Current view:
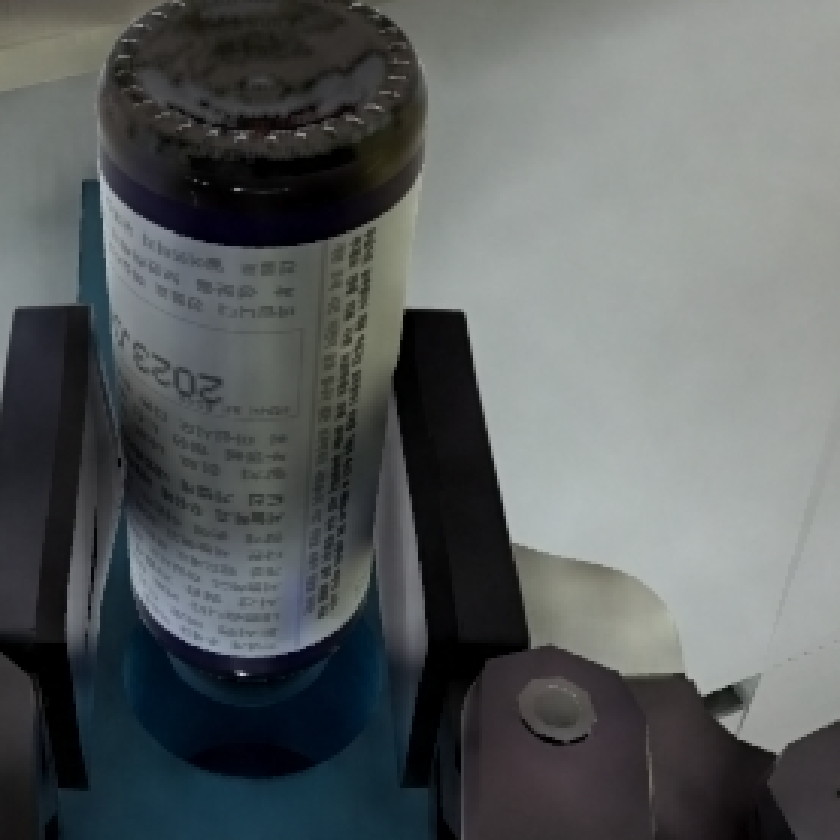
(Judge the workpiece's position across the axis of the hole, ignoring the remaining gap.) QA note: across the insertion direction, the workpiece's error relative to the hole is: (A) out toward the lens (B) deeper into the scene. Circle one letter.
B

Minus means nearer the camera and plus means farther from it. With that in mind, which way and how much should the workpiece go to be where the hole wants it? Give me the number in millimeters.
-1.9 mm
